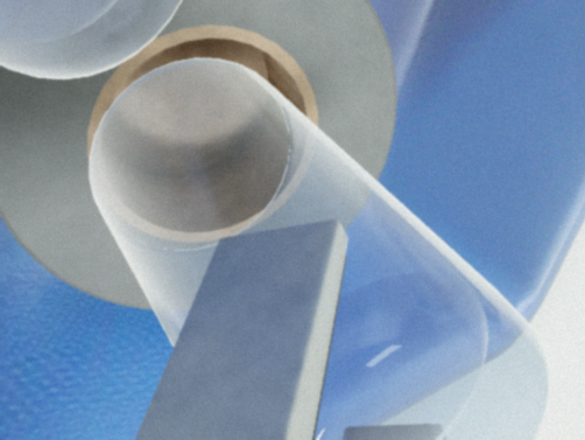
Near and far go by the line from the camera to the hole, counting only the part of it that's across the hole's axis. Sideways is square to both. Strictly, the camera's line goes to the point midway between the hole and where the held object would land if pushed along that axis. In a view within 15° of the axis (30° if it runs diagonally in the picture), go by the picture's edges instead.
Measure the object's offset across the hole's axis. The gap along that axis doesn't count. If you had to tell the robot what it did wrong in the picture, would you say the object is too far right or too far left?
I'd say it's too far left.

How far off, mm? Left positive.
6.1 mm

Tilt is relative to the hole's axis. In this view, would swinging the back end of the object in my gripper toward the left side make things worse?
No

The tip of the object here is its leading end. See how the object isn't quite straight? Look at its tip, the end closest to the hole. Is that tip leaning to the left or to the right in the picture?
Left
